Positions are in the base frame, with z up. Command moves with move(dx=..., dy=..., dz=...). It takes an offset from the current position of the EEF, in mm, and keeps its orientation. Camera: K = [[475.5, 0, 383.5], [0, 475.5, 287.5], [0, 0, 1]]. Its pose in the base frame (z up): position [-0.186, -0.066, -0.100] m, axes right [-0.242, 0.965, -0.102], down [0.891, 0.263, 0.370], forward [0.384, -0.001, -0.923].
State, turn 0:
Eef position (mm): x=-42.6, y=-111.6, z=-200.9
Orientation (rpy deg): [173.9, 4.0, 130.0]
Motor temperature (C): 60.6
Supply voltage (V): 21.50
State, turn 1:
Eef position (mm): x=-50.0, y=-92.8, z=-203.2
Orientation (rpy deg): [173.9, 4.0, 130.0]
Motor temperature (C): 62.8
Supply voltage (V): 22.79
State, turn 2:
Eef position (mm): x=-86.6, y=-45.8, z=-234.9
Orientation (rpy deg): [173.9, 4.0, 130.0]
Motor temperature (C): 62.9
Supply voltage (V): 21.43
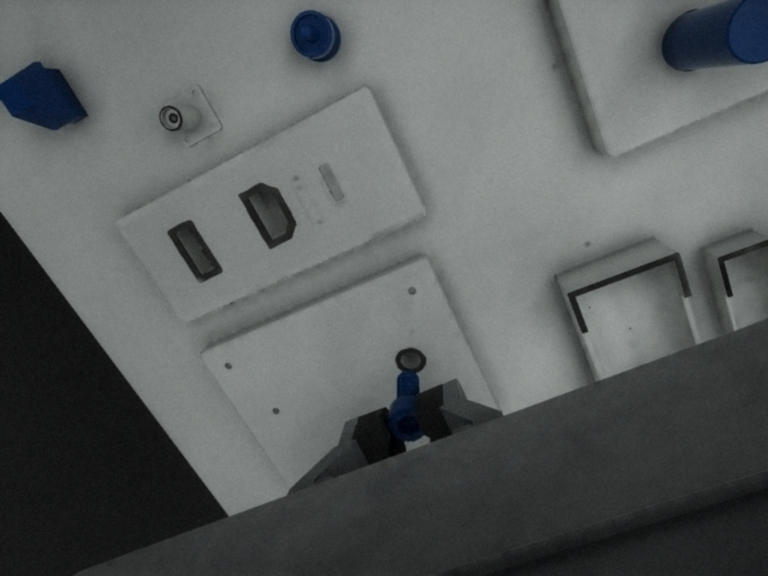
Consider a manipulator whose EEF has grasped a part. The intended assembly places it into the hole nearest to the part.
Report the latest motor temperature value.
62.9 C

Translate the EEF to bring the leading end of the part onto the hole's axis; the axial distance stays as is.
move(dx=4.7, dy=1.2, dz=0.0)

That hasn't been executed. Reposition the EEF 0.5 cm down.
move(dx=0.0, dy=0.0, dz=-5.0)
